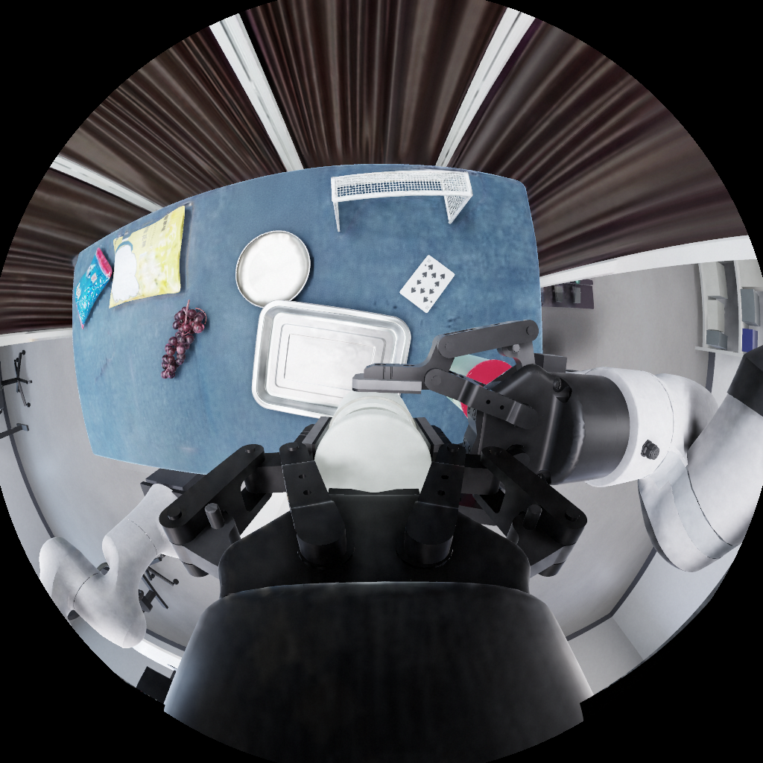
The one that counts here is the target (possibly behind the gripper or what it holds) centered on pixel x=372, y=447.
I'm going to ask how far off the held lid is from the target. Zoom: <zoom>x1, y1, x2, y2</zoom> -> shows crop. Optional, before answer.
<zoom>280, 410, 470, 600</zoom>
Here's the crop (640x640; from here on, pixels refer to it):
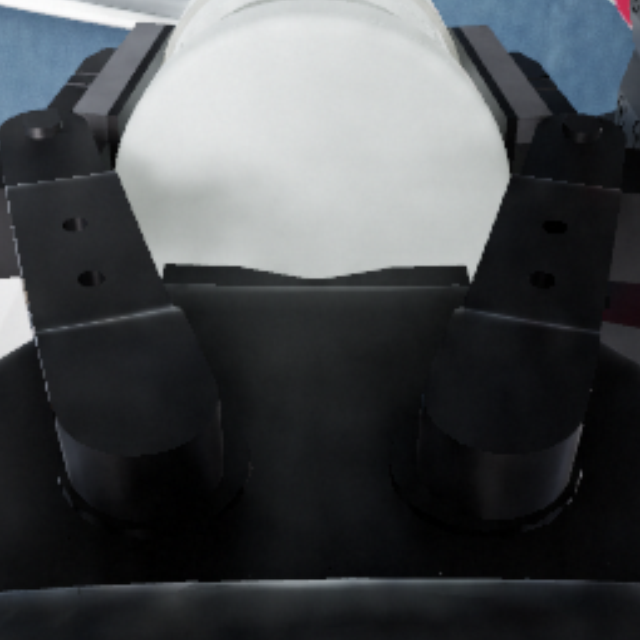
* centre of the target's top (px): (311, 128)
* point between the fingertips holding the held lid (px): (311, 84)
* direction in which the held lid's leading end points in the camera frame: [-0.03, -0.10, 0.99]
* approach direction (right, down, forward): [-0.03, -0.18, 0.98]
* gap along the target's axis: 5.4 mm
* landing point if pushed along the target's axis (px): (311, 163)
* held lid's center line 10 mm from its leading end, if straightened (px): (312, 214)
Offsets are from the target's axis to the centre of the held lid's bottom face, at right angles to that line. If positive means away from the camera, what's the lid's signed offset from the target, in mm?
+5.7 mm
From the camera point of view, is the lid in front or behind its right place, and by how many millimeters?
Behind, 5.7 mm
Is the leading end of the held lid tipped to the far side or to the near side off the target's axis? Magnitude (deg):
5° to the far side
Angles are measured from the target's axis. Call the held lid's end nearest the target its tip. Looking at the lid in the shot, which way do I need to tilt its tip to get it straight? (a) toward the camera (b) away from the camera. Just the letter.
a
